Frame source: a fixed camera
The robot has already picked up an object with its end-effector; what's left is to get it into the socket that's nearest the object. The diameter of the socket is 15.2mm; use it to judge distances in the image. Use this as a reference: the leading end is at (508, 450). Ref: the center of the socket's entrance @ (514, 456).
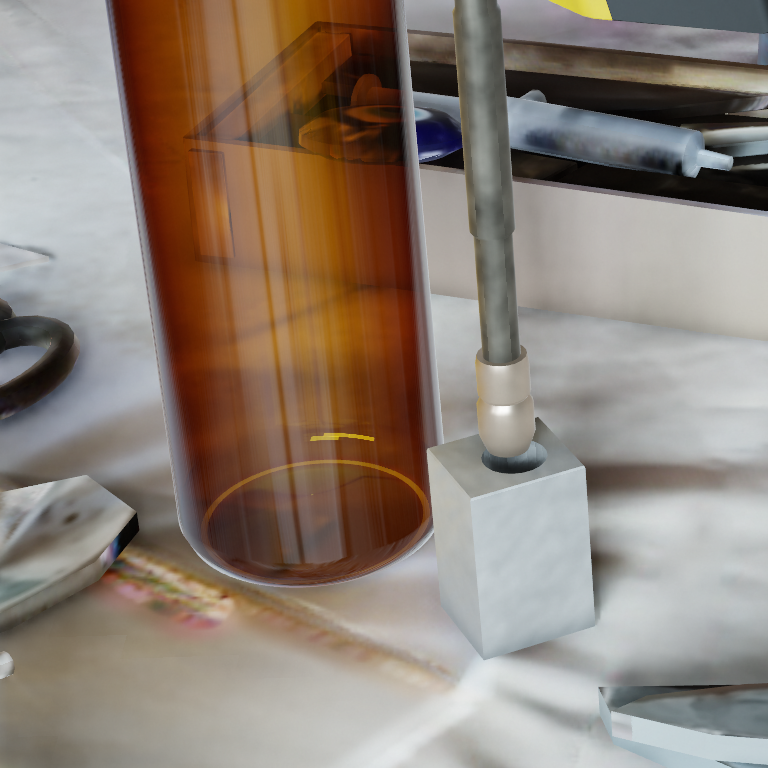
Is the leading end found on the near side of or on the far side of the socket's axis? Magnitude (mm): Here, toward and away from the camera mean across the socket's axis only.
Far side, 1.5 mm
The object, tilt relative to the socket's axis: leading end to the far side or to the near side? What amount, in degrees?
0°
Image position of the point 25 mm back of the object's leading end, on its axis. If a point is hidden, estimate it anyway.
(501, 356)
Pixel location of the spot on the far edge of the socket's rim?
(513, 439)
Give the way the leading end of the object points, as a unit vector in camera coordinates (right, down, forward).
[0.08, 0.87, 0.49]
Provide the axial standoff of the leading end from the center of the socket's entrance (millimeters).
0.9 mm
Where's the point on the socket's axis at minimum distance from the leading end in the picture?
(514, 453)
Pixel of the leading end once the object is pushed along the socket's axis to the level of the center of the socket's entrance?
(508, 453)
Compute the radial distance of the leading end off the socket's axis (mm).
1.9 mm
